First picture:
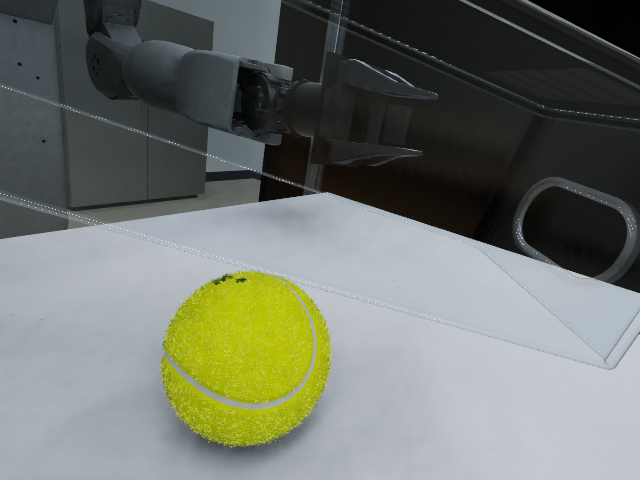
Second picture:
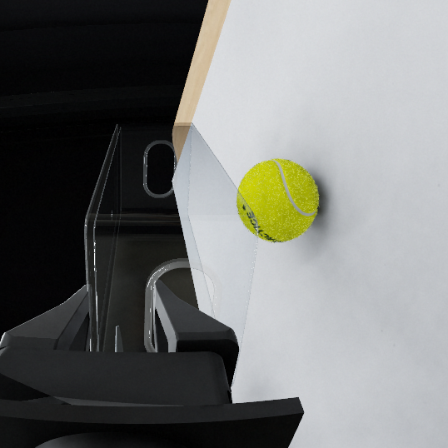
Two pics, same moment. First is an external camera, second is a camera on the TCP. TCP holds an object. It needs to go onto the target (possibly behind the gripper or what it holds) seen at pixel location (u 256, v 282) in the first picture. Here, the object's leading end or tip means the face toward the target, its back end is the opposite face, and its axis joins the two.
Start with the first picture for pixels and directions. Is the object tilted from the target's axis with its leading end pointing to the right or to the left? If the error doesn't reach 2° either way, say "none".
left

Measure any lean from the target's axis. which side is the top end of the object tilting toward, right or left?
right

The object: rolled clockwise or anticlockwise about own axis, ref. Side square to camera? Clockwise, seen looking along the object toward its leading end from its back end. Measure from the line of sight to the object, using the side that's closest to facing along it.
clockwise

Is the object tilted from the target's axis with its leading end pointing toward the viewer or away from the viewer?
away

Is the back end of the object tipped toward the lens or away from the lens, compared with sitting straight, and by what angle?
Toward the lens, 3°

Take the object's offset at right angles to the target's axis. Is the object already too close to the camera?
No
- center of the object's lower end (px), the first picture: (236, 199)
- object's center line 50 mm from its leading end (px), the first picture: (280, 51)
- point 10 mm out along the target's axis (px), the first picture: (259, 257)
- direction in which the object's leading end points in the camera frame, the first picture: [-0.35, 0.87, 0.34]
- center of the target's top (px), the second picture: (240, 204)
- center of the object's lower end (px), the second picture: (208, 216)
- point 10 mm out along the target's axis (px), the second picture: (228, 205)
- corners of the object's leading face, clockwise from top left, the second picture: (192, 121), (261, 222), (232, 392), (187, 214)
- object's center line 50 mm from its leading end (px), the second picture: (139, 215)
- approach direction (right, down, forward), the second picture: [0.98, -0.08, 0.16]
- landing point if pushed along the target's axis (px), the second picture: (246, 212)
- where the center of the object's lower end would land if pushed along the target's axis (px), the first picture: (230, 275)
